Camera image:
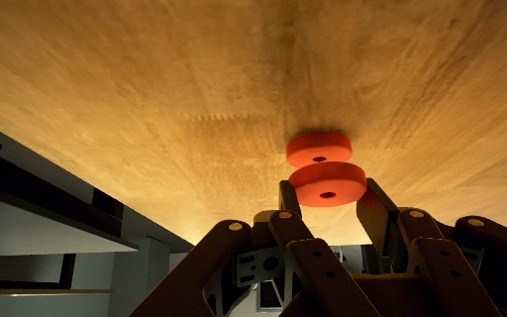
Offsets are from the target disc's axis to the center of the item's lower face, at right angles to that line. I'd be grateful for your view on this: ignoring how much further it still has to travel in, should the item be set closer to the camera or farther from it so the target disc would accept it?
farther

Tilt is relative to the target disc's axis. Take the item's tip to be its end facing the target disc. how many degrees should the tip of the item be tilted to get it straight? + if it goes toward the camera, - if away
+6°

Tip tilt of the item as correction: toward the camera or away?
As correction, the tip should be tilted 6° toward the camera.

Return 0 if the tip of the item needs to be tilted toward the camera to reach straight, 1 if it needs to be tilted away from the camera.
0

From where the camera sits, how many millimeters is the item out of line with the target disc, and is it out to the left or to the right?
2.2 mm, to the right

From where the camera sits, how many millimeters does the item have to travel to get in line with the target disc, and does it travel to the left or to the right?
2.2 mm, to the left
